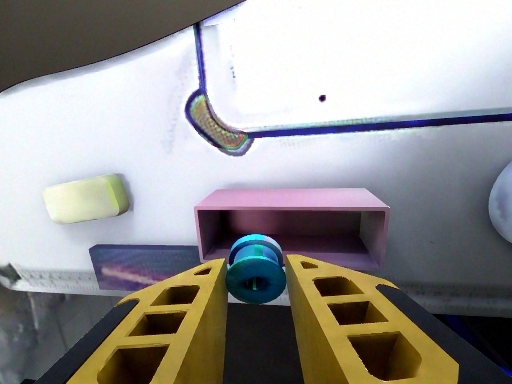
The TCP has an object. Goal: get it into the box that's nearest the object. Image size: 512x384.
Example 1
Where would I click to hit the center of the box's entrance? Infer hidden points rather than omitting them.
(285, 237)
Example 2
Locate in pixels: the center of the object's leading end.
(256, 256)
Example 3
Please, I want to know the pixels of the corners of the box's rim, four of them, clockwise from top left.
(196, 209), (385, 210), (379, 268), (203, 260)
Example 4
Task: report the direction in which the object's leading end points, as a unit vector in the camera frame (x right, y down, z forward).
[0.01, -0.40, 0.91]
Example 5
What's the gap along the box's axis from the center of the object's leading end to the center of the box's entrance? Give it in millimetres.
14.9 mm
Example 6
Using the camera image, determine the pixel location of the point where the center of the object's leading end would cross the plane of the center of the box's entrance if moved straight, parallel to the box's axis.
(260, 240)
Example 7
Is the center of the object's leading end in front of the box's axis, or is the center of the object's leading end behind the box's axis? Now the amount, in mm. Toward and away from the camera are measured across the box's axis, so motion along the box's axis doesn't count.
4.4 mm behind
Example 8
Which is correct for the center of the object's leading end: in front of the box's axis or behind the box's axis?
Behind
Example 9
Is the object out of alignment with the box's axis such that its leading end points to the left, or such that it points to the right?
Left
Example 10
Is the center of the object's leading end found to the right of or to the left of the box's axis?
Left
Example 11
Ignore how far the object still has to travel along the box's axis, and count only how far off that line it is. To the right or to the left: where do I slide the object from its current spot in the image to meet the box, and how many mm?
To the right, 12.1 mm
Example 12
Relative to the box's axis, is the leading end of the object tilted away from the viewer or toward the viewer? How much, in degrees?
8° toward
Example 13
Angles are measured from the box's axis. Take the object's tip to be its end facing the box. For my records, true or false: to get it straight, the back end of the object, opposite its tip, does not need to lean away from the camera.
True
